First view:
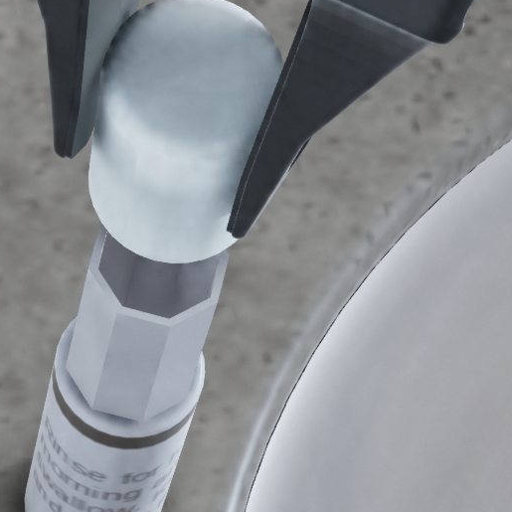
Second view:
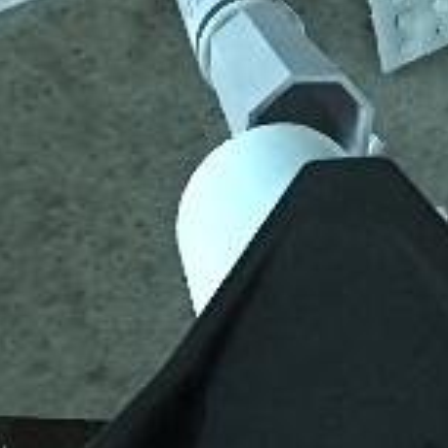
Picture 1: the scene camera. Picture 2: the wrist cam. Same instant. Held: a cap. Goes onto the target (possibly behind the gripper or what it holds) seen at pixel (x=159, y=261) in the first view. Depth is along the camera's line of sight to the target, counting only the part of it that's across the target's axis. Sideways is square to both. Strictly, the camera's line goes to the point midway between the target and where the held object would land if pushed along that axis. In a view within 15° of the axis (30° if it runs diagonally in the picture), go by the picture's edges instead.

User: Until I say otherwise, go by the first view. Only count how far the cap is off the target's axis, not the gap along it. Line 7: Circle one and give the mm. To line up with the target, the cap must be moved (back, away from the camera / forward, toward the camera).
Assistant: Forward, toward the camera, 12 mm

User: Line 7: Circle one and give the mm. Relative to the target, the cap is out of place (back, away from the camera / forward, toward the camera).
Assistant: Back, away from the camera, 12 mm

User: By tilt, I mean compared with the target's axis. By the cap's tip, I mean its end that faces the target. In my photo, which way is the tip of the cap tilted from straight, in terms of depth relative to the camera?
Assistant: Away from the camera

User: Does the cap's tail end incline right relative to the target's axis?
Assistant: No

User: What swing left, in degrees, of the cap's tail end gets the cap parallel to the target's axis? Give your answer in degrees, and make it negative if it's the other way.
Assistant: -1.9

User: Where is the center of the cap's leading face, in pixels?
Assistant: [174, 187]

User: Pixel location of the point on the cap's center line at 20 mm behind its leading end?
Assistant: [183, 140]

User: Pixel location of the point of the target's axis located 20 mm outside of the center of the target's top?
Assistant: [173, 211]

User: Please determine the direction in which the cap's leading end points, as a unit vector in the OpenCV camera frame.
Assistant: [-0.12, 0.36, 0.93]

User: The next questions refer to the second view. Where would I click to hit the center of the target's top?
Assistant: [311, 136]

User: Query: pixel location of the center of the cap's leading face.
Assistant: [266, 202]

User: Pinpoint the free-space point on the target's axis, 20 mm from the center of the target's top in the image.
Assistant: [353, 201]

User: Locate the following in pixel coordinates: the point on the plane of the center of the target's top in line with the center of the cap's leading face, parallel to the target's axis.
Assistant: [260, 187]

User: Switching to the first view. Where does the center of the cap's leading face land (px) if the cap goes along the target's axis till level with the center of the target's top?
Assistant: [171, 198]

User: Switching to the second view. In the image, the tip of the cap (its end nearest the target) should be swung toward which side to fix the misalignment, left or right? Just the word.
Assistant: right

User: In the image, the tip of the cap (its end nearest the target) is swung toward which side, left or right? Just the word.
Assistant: left
